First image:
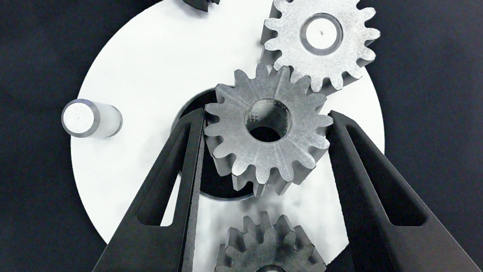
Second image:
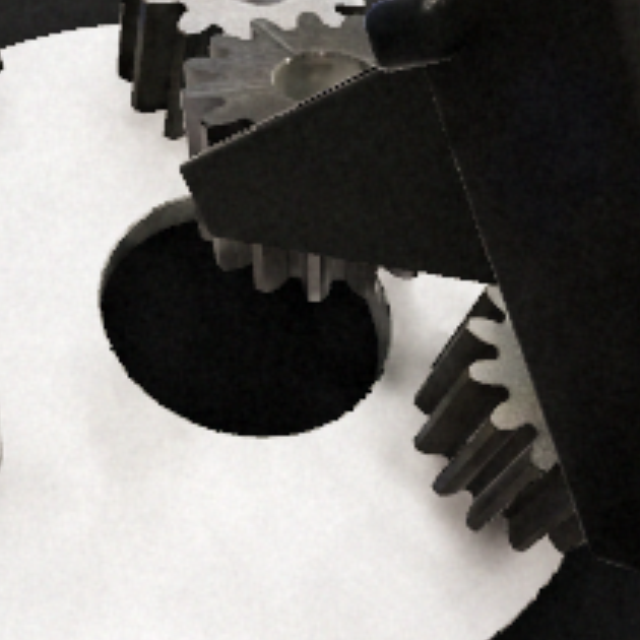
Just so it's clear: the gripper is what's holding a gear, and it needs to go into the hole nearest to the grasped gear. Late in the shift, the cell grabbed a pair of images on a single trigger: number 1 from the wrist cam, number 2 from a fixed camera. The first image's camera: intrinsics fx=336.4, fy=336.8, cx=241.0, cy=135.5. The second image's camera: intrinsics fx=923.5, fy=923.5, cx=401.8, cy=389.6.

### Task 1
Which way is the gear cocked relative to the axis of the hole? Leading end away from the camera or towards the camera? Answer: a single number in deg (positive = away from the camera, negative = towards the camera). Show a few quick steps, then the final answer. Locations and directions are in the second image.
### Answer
If it were straight, the gear would be seen about 42° from end-on
It's seen about 52° from end-on
Its rear end leans 52 - 42 = 10° away from the camera, so its leading end points towards the camera
So: -10

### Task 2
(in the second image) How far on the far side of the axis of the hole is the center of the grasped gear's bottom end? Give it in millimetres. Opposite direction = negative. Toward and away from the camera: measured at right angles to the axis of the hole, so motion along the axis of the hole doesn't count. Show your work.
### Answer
Leading end at (324, 218), hole at (252, 306)
Gap along the axis ≈ 12.7 mm
Pushed straight in, it lands at (307, 262)
Its miss has a component of 59.8 px away from the camera
Scale that way ≈ 4.5 px/mm
Offset = 59.8 / 4.5 = 13.3 mm
So: +13.3

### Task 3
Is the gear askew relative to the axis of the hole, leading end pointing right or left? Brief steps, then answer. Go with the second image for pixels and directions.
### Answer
Leading end at (324, 218)
20 mm back along its center line: (324, 114)
If it were straight, that would be at (357, 136)
The difference has a component of 38.4 px left
At about 6.6 px/mm, that's 38.4 / 6.6 = 5.8 mm
Its rear end leans asin(5.8 / 20) = 17° that way, so its leading end points right
So: right
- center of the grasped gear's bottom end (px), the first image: (263, 144)
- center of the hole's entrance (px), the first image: (227, 143)
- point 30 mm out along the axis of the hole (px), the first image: (223, 145)
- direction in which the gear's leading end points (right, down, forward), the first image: [0.00, 0.32, 0.95]
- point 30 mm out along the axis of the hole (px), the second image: (289, 192)
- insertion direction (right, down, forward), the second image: [-0.31, 0.48, 0.82]
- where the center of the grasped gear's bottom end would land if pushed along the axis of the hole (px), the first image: (261, 143)
